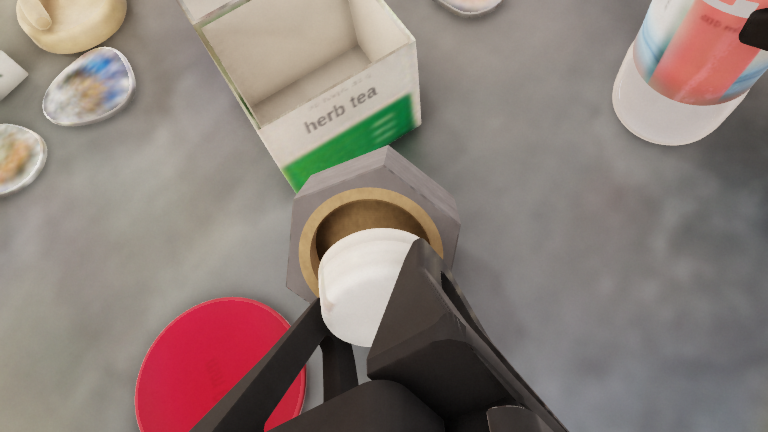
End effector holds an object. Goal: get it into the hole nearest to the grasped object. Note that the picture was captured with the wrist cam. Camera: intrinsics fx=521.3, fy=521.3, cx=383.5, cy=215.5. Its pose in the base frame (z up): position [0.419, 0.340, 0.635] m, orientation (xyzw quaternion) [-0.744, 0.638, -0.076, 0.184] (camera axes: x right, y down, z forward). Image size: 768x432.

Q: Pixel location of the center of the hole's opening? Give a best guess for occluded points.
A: [370, 257]

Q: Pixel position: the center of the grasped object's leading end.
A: [377, 268]

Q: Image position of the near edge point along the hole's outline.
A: [380, 199]

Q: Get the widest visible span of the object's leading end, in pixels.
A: 118 px

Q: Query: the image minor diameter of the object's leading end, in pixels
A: 79 px

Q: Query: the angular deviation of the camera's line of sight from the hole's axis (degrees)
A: 24 degrees

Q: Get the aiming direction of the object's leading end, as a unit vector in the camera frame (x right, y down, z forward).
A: [-0.09, -0.66, 0.74]

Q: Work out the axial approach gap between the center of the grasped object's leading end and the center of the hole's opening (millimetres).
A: 11 mm

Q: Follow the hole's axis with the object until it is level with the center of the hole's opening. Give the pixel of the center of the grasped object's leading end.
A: [379, 256]

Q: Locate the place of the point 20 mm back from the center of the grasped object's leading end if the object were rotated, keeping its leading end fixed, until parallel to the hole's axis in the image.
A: [373, 295]

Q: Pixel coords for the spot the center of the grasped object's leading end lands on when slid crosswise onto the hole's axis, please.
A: [368, 269]

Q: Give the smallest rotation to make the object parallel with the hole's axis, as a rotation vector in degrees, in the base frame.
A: [-10, 22, -4]

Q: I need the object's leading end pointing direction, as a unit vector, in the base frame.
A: [0.85, 0.30, -0.43]

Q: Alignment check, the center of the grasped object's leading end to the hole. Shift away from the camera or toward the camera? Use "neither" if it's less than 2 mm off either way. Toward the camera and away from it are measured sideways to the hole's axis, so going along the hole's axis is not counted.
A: neither

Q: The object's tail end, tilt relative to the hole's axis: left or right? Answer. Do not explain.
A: right

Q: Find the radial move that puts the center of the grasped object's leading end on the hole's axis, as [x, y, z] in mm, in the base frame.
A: [-0.6, 3.4, 0.2]

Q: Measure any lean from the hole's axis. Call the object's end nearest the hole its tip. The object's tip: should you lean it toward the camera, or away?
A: away

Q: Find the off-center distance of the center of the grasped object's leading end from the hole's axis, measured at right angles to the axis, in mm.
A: 3 mm
